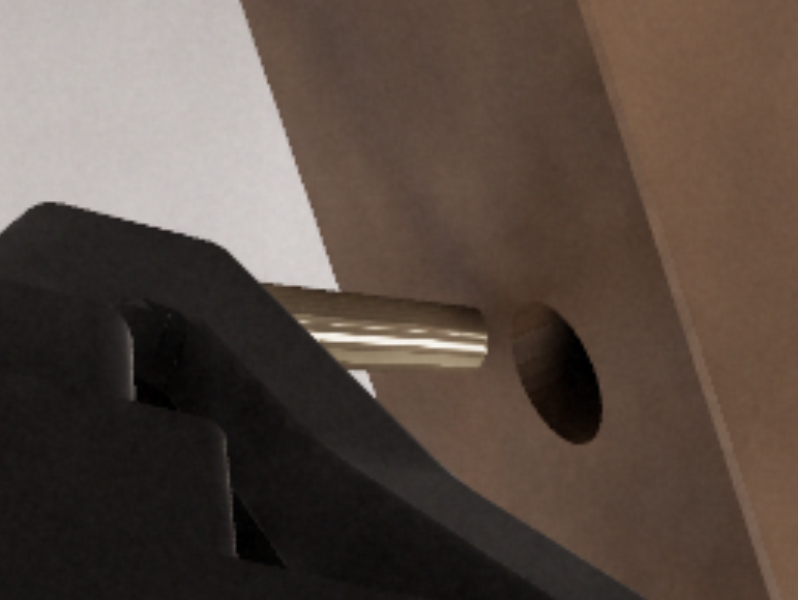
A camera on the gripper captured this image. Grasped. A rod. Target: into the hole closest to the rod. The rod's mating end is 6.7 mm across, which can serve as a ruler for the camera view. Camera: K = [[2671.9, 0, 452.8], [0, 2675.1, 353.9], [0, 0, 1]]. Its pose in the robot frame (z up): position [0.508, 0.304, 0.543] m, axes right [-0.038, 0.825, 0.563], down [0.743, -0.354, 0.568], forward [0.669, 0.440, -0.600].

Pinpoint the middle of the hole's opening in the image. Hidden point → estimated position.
(555, 373)
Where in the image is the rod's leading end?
(473, 340)
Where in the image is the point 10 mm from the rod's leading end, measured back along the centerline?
(353, 331)
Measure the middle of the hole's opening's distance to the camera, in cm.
19.4 cm
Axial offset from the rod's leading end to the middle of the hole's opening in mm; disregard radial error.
2.0 mm
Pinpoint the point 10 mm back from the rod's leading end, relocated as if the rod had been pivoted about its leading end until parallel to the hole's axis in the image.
(360, 389)
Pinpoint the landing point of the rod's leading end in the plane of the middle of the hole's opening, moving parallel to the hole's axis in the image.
(494, 331)
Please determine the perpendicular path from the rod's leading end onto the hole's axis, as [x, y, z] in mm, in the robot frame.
[-1.7, 0.0, 7.6]
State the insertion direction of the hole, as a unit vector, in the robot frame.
[0.00, 1.00, 0.00]
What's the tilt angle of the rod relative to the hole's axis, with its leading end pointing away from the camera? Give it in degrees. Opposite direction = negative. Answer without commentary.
6
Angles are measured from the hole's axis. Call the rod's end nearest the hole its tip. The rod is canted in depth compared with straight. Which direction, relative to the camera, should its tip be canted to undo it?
Toward the camera
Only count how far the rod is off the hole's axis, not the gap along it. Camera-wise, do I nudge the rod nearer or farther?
nearer
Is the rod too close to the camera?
No.
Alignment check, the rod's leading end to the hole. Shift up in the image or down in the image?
down
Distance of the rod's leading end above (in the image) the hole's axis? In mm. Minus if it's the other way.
4.6
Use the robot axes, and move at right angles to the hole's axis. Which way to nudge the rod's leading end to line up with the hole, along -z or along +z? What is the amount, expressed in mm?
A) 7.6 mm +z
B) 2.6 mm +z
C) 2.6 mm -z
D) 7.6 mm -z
A
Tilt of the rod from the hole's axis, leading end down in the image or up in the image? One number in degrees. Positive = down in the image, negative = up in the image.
24
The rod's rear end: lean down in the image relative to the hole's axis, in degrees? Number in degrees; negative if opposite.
-24
